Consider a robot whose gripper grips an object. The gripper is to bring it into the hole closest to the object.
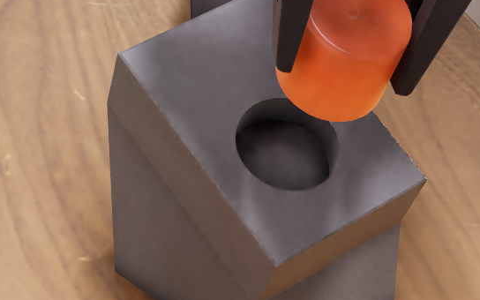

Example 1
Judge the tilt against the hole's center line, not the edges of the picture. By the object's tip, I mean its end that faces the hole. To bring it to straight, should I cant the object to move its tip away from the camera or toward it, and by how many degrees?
Tip away from the camera, 2°
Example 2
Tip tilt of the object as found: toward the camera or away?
As found, the tip is tilted 2° toward the camera.
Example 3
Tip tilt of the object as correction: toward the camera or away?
As correction, the tip should be tilted 2° away from the camera.
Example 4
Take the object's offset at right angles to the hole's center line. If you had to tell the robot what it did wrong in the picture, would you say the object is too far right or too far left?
I'd say it's too far right.
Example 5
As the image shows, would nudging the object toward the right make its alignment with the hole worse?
Yes
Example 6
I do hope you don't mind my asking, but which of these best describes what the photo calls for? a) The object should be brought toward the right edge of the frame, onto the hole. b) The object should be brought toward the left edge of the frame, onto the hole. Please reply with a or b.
b
